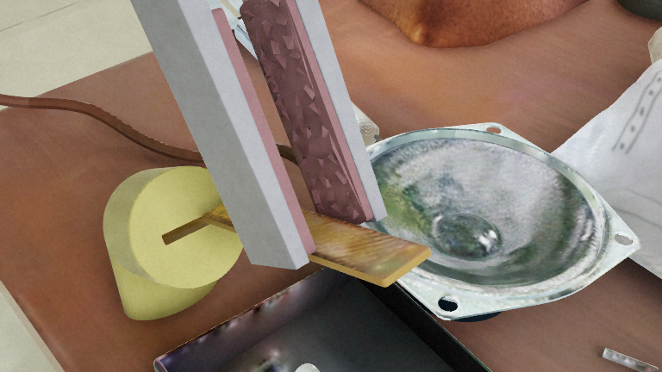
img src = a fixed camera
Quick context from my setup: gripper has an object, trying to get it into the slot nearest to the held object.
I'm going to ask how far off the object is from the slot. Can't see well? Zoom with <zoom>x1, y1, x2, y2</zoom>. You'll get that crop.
<zoom>140, 60, 380, 300</zoom>
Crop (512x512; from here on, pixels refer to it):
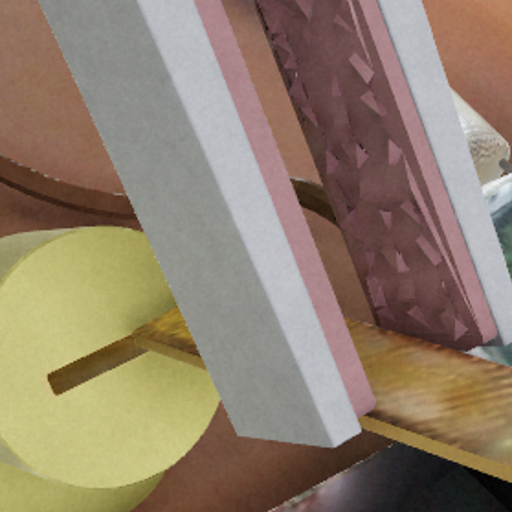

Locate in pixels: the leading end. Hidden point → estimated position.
(178, 310)

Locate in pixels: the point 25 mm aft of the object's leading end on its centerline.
(286, 345)

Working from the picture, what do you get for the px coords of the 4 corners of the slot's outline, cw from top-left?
(45, 374), (159, 320), (168, 341), (54, 397)

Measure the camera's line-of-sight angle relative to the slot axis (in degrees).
19.6

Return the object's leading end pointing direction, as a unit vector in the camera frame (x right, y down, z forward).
[-0.62, -0.14, 0.77]

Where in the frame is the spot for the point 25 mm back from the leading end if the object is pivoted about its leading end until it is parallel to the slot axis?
(260, 314)

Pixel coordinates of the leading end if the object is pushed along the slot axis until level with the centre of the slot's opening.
(167, 309)

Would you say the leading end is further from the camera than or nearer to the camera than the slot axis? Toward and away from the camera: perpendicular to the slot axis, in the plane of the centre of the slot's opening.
Further

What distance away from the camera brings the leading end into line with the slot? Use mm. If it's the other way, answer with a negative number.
-7

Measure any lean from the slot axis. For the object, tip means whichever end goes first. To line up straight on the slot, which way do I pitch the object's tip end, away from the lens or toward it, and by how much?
Away from the lens, 9.3°

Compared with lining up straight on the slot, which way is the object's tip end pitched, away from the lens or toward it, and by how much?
Toward the lens, 9.3°

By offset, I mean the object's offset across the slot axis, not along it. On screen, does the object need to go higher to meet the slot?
No
